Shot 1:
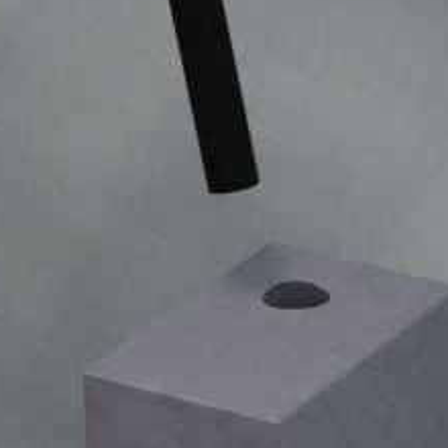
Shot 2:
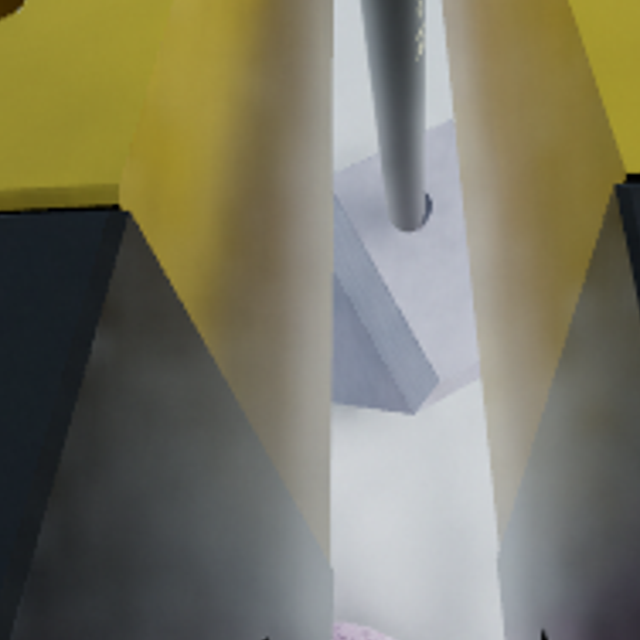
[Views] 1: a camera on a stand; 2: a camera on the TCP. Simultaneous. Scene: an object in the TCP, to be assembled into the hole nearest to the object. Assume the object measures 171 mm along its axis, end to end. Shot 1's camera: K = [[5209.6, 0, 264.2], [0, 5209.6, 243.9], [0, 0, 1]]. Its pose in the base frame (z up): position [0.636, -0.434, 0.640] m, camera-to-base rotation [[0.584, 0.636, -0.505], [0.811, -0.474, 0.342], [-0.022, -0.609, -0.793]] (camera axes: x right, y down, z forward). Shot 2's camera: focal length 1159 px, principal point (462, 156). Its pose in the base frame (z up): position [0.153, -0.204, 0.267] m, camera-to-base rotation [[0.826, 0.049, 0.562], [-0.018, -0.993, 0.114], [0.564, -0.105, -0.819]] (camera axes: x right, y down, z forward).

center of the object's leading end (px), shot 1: (233, 184)
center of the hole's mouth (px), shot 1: (295, 295)
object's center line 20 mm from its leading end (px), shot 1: (205, 47)
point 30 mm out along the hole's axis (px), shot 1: (291, 96)
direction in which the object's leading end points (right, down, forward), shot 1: [0.19, 0.92, 0.34]
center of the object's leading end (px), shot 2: (406, 213)
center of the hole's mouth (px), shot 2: (410, 208)
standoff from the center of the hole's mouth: 17.4 mm
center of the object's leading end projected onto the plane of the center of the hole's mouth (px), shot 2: (394, 242)
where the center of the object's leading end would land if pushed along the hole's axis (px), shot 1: (236, 299)

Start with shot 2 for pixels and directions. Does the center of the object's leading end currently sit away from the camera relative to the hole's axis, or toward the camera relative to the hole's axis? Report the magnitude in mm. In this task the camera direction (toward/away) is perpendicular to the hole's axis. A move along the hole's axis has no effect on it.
toward, 8.2 mm

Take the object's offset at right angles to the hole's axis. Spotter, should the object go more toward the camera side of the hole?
No

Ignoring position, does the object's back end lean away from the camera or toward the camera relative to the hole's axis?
toward

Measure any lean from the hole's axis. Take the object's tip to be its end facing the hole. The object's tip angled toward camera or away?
away

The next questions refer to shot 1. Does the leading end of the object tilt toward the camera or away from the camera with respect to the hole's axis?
toward

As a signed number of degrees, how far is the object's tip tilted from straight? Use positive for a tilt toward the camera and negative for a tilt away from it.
+5°

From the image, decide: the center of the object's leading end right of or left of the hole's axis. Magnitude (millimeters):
left, 8.2 mm

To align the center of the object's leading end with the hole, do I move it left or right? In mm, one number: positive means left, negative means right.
-8.2
